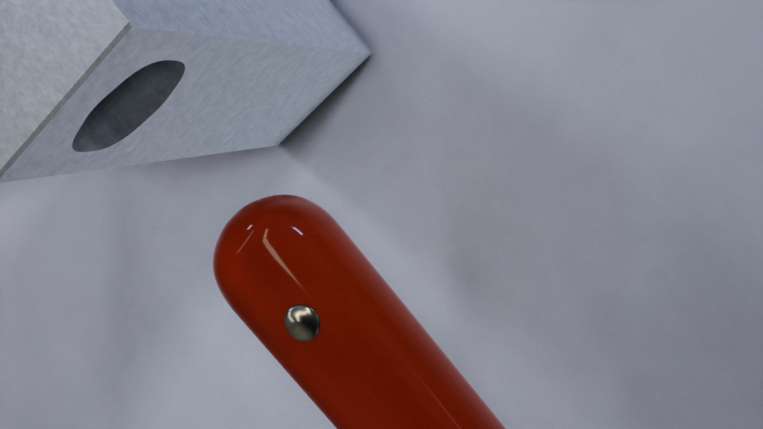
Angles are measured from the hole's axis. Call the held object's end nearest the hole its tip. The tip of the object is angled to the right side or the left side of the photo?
It is angled to the left side.
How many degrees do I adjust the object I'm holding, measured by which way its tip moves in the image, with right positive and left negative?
2°
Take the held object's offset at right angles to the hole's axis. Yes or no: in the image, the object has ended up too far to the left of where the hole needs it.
No
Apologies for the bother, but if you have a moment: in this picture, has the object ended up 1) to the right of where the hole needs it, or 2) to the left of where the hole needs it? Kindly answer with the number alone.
1
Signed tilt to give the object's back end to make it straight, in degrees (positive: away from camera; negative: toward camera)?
-5°
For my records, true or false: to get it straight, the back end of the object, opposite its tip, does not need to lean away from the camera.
True
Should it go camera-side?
No.
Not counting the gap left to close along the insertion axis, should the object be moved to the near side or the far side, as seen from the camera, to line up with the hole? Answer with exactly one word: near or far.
far
